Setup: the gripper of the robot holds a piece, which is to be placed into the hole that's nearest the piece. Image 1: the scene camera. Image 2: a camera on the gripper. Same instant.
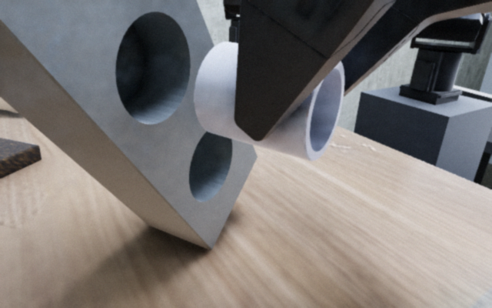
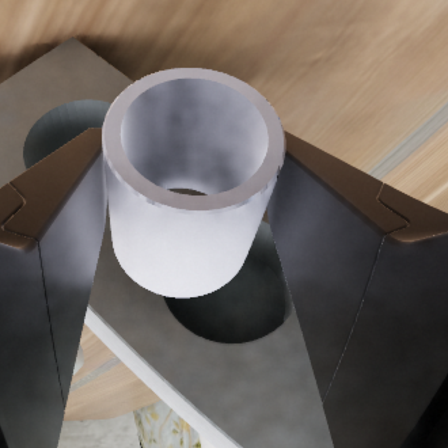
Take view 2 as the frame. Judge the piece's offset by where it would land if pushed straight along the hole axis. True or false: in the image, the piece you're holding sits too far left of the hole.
True
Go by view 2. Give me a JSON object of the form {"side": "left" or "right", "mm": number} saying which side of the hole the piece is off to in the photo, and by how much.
{"side": "left", "mm": 14}
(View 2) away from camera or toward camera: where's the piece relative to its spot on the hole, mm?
away from camera, 2 mm
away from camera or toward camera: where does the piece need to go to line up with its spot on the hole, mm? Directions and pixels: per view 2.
toward camera, 2 mm
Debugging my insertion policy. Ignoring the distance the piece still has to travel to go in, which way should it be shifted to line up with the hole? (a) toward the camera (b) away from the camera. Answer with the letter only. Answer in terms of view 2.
a
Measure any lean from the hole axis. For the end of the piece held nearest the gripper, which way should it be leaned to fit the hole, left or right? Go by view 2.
left
